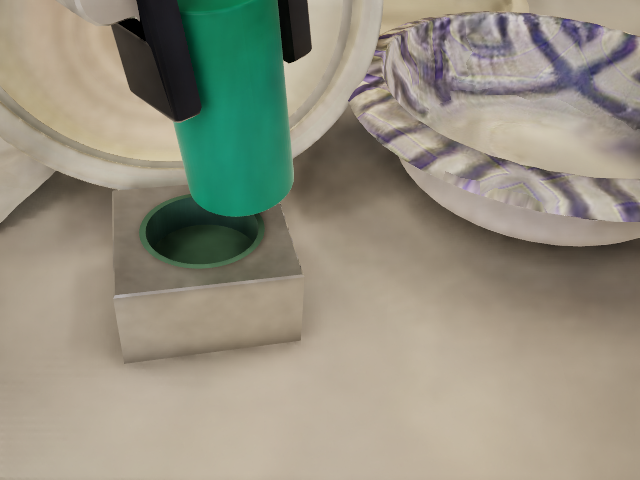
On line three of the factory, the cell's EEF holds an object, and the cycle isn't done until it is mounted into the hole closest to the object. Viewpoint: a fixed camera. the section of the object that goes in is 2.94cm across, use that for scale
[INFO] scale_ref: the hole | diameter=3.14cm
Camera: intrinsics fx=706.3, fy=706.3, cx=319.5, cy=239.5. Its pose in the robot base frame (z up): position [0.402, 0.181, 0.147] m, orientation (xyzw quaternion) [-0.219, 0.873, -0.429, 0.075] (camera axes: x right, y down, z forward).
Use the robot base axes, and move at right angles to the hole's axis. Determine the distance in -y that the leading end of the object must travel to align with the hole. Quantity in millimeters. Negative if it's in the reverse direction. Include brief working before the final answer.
Move right ≈ -11.4 mm, along [-0.83, -0.56, 0.00]
Move away from the camera ≈ -5.8 mm, along [0.56, -0.83, 0.00]
y: -11.4 × -0.56 + -5.8 × -0.83 = 11.2 mm
Answer: -11.2
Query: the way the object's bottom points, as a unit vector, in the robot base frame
[-0.02, -0.17, -0.98]
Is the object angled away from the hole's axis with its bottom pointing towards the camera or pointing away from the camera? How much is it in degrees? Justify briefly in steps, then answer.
If it were straight, the object would be seen about 56° from end-on
It's seen about 49° from end-on
Its rear end leans 56 - 49 = 7° towards the camera, so its bottom points away from the camera
Answer: 7° away
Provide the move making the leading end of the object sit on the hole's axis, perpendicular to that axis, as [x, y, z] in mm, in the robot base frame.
[6.2, 11.2, 0.0]
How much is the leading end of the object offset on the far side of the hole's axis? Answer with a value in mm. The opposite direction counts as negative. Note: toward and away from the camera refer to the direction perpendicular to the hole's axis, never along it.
+5.8
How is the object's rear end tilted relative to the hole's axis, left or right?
Left
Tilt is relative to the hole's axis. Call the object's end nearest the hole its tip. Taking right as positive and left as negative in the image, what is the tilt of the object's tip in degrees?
7°
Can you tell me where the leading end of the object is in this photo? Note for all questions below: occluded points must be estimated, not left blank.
[241, 180]
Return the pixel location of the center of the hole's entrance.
[202, 228]
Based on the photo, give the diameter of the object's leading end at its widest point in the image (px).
105
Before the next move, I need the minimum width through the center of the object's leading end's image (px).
69
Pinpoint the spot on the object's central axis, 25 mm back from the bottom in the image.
[229, 107]
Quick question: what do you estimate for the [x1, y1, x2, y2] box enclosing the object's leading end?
[189, 147, 294, 217]
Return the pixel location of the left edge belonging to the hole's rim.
[145, 229]
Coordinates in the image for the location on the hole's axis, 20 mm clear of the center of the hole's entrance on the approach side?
[199, 168]
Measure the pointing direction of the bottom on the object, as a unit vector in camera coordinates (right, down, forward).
[0.04, 0.69, 0.73]
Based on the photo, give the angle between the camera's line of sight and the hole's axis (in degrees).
53
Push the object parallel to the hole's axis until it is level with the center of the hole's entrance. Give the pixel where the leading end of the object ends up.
[242, 214]
